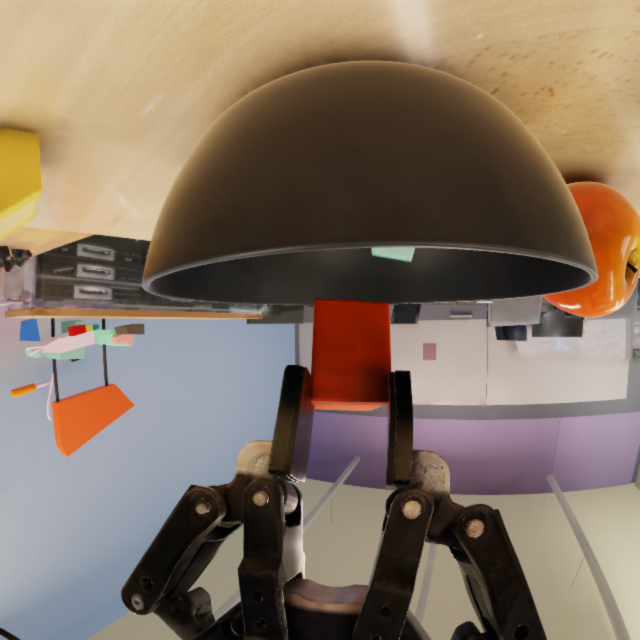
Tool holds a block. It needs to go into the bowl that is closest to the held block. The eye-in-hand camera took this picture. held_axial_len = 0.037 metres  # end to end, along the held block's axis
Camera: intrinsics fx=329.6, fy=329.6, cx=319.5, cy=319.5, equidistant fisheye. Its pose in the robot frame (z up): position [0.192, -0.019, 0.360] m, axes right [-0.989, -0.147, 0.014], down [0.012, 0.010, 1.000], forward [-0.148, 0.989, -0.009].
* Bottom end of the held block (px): [347, 317]
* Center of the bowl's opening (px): [370, 293]
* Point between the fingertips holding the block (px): [349, 377]
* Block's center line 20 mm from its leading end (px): [346, 364]
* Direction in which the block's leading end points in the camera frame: [0.04, -0.94, 0.35]
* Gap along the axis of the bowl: 9 mm
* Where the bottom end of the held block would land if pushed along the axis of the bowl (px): [346, 294]
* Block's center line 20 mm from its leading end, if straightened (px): [347, 365]

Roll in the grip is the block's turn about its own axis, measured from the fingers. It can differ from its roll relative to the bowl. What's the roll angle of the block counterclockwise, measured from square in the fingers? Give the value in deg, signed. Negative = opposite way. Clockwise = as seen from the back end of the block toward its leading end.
-12

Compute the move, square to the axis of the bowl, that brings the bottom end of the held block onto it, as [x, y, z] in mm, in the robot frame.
[-8.5, -5.0, 0.0]

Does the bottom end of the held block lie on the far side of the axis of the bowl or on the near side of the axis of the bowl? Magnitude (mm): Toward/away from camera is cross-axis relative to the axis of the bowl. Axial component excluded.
Hard to tell from this view: somewhere between 7 mm to the near side and 11 mm to the far side. A closer look or another angle would help.

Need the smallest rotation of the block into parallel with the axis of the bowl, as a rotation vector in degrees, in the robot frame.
[-19, -6, 0]

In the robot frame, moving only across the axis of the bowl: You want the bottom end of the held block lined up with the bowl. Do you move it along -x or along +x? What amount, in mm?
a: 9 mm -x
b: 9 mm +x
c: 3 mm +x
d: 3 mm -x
a

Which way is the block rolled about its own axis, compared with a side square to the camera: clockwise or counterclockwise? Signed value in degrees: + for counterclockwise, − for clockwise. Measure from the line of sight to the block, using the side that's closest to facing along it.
-6

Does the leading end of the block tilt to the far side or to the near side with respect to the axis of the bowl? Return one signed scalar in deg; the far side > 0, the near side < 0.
20

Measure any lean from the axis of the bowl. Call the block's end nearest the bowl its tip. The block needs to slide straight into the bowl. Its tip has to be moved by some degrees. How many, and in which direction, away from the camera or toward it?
20 degrees, toward the camera.

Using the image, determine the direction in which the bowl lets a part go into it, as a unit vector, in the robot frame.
[0.00, 0.00, -1.00]
